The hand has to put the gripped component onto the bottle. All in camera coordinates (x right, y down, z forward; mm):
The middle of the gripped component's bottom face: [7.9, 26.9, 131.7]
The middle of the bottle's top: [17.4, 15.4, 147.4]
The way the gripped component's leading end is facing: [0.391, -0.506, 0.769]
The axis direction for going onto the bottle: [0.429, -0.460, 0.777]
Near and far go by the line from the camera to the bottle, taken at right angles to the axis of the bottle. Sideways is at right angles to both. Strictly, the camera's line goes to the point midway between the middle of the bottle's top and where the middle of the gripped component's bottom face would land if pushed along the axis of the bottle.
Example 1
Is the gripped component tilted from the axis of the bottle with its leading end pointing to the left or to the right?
left
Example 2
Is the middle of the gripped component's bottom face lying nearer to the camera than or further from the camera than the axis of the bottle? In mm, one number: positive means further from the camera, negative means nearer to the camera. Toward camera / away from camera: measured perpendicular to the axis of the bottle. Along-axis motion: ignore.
1.9
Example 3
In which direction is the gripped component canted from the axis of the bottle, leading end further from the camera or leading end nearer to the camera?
nearer
